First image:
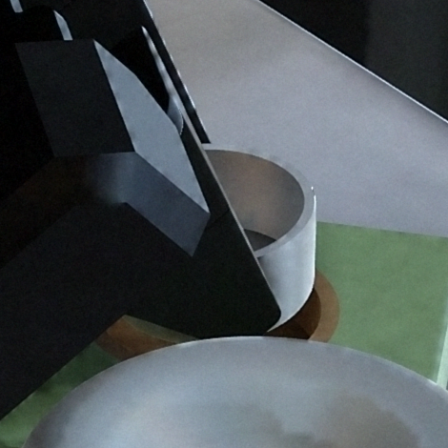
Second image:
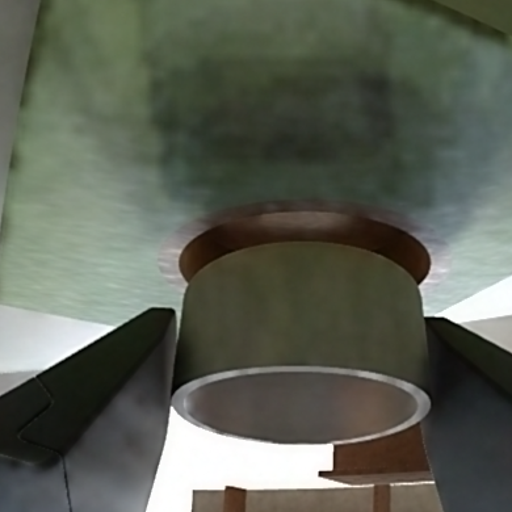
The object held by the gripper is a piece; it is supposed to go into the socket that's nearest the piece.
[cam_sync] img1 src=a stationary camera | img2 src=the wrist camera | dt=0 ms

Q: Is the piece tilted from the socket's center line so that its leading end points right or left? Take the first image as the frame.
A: right

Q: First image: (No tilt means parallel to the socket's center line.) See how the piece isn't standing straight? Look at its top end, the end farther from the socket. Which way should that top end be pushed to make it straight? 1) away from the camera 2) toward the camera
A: 1

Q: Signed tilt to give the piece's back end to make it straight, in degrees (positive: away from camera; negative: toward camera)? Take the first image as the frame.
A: +2°

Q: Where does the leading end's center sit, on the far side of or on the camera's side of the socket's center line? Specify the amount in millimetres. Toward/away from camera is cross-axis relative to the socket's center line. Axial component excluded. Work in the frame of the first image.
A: 0 mm

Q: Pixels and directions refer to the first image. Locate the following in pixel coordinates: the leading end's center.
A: (210, 287)

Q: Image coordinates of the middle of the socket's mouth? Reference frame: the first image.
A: (208, 304)

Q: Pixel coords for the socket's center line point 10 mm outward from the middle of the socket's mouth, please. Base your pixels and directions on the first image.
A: (210, 260)

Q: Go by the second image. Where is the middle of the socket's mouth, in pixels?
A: (305, 273)

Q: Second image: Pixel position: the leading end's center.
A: (303, 297)

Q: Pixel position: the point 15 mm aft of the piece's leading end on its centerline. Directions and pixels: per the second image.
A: (301, 385)

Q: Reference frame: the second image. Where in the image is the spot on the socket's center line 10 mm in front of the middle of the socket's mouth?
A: (304, 332)

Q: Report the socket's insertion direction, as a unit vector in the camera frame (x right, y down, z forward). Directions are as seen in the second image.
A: [0.06, -0.90, 0.42]

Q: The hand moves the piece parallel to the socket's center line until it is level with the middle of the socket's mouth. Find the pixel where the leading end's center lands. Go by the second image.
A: (303, 273)

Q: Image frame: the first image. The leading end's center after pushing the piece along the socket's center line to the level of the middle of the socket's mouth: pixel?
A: (209, 305)
